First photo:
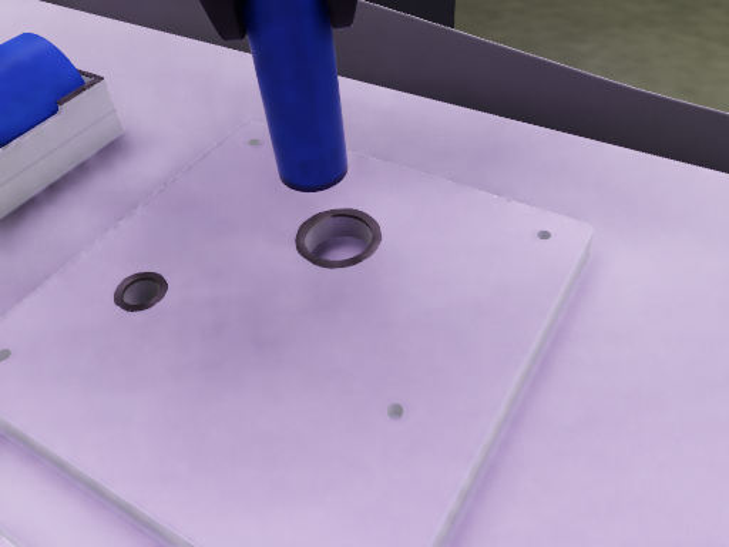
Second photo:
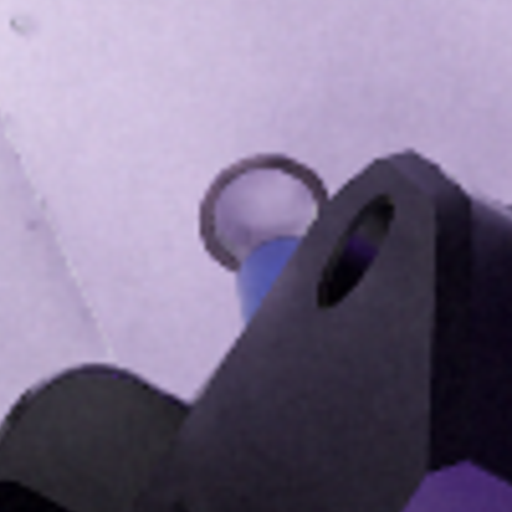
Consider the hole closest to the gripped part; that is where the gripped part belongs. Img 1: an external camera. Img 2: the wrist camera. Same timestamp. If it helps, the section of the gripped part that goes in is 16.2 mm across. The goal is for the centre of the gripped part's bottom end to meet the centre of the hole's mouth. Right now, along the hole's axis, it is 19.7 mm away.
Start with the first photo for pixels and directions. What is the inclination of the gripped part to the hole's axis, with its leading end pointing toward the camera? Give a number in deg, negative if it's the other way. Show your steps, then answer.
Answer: If it were straight, the gripped part would be seen about 54° from end-on
It's seen about 50° from end-on
Its back end leans 54 - 50 = 4° toward the camera, so its leading end points away from the camera
So: -4

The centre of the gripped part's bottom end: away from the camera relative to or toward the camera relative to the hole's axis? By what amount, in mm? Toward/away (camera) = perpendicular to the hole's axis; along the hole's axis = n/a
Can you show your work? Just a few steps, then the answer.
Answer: The first photo: leading end at [313, 170], hole at [338, 236]
The second photo: leading end at [287, 284], hole at [265, 219]
Let g be the gap along the axis, d the offset away from the first photo's camera, and s the offset to the right in the first photo
s ≈ -3.8 mm
In the first photo it looks 15.8 mm out along the axis: 0.74 g + 0.67 d + 0.01 s = 15.8
In the second photo it looks 1.8 mm across the axis (right is positive): -0.62 d - 0.79 s = 1.8
Solving: g = 19.6 mm, d = 1.9 mm
So: 1.9 mm away

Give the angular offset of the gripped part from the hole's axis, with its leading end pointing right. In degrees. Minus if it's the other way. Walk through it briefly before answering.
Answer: Leading end at [313, 170]
30 mm back along its center line: [294, 52]
If it were straight, that would be at [295, 47]
The difference has a component of 2.2 px left
At about 5.09 px/mm, that's 2.2 / 5.09 = 0.4 mm
Its back end leans asin(0.4 / 30) = 1° that way, so its leading end points right
So: 1

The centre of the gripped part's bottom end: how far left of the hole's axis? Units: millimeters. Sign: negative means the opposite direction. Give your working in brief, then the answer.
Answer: Leading end at [313, 170], hole at [338, 236]
Gap along the axis ≈ 19.7 mm
Pushed straight in, it lands at [322, 233]
Its miss has a component of 15.0 px left
Scale that way ≈ 3.97 px/mm
Offset = 15.0 / 3.97 = 3.8 mm
So: 3.8
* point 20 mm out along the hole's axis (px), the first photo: [330, 172]
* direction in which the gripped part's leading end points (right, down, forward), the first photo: [0.07, 0.64, 0.76]
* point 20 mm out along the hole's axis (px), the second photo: [272, 264]
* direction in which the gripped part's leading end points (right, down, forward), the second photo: [-0.15, -0.19, 0.97]
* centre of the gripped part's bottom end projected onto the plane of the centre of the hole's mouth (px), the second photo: [279, 239]

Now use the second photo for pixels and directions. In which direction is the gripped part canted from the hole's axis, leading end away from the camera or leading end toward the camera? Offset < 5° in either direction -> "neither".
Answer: neither

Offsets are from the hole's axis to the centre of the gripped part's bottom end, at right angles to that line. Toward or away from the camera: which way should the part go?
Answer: Toward the camera
